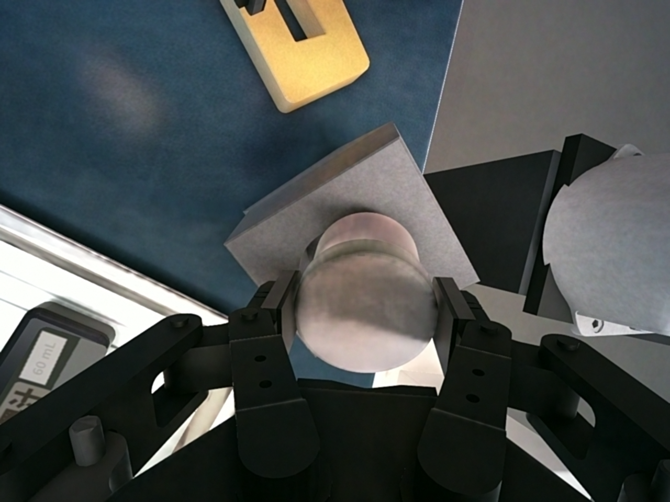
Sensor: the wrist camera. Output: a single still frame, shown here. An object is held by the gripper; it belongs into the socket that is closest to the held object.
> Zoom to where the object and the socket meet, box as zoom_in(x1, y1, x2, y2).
zoom_in(200, 70, 490, 360)
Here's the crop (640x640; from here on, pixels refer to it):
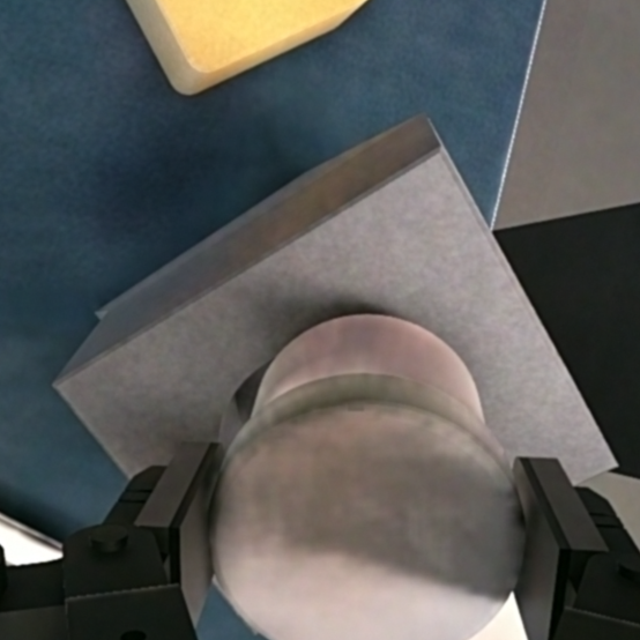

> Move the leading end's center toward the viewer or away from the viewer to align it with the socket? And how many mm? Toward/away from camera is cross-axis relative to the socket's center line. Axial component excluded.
away, 14.1 mm

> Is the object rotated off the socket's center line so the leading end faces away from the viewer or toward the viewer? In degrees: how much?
0°

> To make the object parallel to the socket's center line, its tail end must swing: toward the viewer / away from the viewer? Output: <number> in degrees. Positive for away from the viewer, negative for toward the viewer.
0

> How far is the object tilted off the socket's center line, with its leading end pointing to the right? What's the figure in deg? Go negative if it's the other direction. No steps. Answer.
+1
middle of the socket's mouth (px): (332, 451)
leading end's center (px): (366, 415)
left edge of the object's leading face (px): (258, 411)
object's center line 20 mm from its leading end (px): (365, 461)
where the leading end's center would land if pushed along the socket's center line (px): (366, 397)
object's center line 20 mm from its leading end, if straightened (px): (367, 461)
